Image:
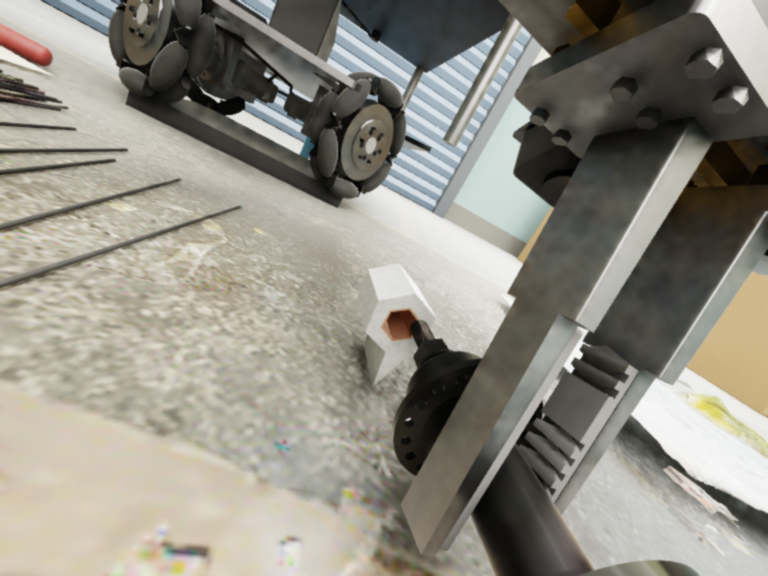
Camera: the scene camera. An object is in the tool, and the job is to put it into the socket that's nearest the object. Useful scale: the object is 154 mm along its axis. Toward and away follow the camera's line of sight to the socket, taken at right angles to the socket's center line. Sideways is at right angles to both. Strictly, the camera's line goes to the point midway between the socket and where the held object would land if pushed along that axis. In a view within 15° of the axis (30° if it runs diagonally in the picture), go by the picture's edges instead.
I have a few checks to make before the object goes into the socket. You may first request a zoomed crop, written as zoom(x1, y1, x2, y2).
zoom(360, 270, 490, 400)
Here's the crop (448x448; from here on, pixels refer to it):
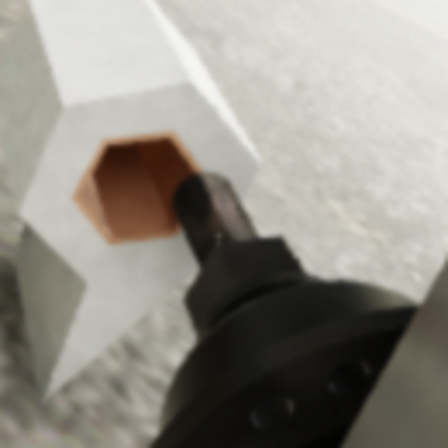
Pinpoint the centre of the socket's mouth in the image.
(141, 189)
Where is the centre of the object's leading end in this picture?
(200, 195)
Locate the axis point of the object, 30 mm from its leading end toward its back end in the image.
(278, 349)
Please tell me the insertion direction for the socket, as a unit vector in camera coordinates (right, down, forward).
[-0.15, -0.40, 0.90]
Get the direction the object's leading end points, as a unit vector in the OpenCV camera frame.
[-0.17, -0.40, 0.90]
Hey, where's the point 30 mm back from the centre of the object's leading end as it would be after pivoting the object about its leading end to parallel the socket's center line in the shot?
(275, 348)
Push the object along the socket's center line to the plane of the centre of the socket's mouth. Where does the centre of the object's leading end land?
(197, 189)
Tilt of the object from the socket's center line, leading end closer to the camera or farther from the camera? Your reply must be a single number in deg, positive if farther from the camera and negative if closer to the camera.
-1
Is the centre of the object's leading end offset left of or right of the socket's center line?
right
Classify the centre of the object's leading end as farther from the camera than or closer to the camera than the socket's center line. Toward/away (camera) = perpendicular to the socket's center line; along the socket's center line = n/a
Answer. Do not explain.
farther
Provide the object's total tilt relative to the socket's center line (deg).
1 degree
